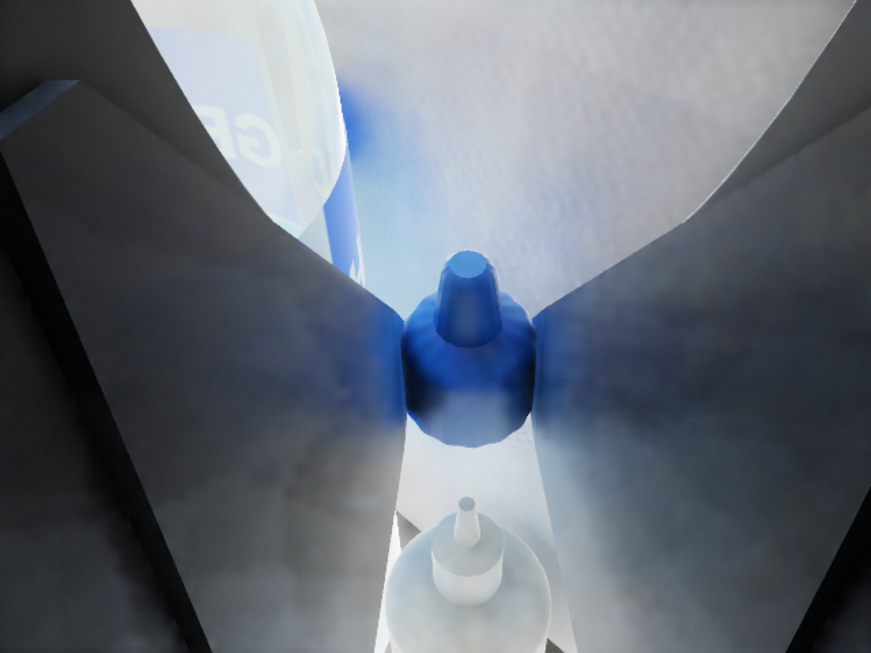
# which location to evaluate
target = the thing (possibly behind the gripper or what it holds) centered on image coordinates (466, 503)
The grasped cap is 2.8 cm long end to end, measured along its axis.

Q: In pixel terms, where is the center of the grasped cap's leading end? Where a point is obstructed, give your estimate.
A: (469, 388)
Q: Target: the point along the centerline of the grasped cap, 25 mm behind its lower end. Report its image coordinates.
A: (468, 279)
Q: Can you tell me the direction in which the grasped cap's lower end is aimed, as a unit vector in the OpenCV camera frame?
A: [0.04, 0.60, 0.80]
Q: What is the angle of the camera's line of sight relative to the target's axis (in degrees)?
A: 32°
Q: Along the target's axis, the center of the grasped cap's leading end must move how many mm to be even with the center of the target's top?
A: 32 mm
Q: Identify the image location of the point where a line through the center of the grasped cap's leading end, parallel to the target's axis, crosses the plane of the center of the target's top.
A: (469, 502)
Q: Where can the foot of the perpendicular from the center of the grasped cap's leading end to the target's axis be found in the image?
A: (466, 389)
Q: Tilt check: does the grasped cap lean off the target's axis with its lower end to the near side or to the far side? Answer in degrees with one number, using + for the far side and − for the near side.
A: 9
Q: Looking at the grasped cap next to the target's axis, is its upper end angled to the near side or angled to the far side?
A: Near side
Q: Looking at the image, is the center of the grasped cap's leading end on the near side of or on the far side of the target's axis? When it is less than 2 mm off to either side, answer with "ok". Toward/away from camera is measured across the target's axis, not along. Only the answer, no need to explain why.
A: ok
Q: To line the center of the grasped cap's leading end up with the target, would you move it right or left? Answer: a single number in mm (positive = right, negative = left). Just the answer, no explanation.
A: 0
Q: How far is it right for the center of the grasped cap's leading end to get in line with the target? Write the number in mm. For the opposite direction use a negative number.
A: 0
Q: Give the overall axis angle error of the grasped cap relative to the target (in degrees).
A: 9°
